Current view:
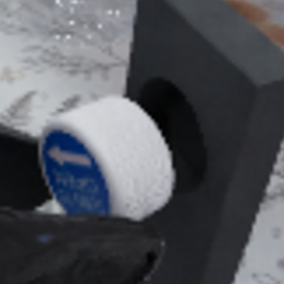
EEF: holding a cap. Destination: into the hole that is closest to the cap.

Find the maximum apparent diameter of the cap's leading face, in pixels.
122 px
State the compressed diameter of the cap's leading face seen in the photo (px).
67 px
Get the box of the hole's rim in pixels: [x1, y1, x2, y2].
[136, 77, 205, 195]
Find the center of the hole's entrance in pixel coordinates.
[169, 136]
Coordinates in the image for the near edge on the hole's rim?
[199, 126]
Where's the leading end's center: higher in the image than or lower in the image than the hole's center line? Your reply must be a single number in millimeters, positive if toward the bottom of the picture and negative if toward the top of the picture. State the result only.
0.9
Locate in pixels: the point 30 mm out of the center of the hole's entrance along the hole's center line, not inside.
[50, 176]
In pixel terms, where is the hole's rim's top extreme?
[149, 78]
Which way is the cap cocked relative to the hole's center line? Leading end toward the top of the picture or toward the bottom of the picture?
Up
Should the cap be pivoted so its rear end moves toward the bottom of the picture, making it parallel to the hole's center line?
No
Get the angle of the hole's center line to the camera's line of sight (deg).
61.8°
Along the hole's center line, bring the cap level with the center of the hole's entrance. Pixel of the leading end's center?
[167, 141]
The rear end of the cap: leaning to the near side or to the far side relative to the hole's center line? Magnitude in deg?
Near side, 7.1°
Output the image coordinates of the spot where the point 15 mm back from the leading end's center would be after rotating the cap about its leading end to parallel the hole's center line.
[71, 173]
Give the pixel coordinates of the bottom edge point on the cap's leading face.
[156, 208]
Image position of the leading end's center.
[131, 153]
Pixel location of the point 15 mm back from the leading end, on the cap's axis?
[77, 180]
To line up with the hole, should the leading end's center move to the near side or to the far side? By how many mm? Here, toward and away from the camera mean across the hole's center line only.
Near side, 1.6 mm
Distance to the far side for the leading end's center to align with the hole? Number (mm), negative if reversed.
-1.6
